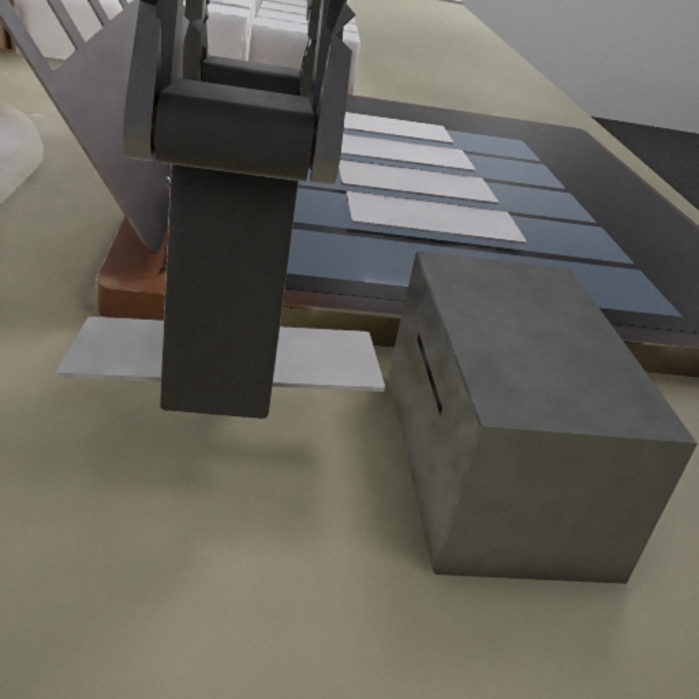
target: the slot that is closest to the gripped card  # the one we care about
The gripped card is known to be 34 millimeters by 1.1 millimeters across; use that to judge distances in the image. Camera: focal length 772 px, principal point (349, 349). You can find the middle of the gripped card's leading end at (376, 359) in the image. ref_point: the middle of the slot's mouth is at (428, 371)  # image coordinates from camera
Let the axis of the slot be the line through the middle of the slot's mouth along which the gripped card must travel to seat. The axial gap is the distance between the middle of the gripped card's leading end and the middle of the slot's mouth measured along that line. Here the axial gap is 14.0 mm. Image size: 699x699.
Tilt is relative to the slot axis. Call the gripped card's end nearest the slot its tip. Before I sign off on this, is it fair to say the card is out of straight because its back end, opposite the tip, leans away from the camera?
Yes
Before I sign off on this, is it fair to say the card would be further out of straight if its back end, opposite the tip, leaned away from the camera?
Yes
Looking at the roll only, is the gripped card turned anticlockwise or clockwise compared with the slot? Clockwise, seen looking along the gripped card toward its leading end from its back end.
Anticlockwise
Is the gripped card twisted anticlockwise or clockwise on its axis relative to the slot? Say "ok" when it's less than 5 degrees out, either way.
Anticlockwise
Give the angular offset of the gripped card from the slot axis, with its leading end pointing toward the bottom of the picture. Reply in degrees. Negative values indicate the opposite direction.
-2
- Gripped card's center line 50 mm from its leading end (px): (175, 349)
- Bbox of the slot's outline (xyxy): [416, 331, 442, 416]
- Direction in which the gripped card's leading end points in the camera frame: [0.99, 0.05, 0.12]
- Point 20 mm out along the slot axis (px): (352, 364)
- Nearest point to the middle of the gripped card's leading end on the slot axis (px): (375, 366)
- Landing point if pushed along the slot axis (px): (429, 364)
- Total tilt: 3 degrees
